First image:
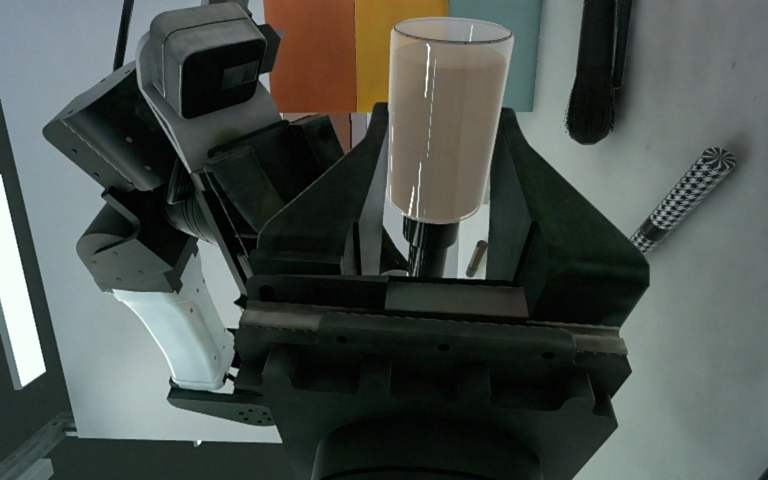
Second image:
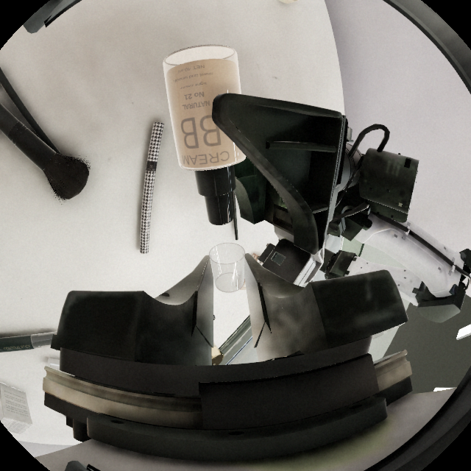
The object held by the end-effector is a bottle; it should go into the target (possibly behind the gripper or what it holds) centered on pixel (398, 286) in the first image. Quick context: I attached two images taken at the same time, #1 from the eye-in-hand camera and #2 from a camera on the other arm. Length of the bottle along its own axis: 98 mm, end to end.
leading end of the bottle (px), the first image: [425, 272]
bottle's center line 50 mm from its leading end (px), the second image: [210, 139]
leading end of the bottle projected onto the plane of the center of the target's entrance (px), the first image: [422, 298]

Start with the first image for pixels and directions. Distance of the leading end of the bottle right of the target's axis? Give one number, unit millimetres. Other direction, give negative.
+12

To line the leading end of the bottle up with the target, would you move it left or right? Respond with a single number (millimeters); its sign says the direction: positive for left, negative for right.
+12
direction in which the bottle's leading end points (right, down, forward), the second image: [0.09, 0.82, 0.57]
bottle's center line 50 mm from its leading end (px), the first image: [437, 169]
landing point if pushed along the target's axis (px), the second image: [223, 241]
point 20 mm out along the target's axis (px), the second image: [224, 224]

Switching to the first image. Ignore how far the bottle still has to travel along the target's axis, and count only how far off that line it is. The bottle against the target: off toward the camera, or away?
toward the camera

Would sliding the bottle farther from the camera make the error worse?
No

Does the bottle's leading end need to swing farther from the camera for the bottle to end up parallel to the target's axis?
yes
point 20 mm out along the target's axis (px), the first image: [400, 255]

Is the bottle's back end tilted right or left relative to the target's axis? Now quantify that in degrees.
left, 1°

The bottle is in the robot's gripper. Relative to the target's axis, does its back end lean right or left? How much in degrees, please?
left, 1°
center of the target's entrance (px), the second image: [226, 252]
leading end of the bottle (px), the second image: [221, 219]
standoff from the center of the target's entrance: 17 mm
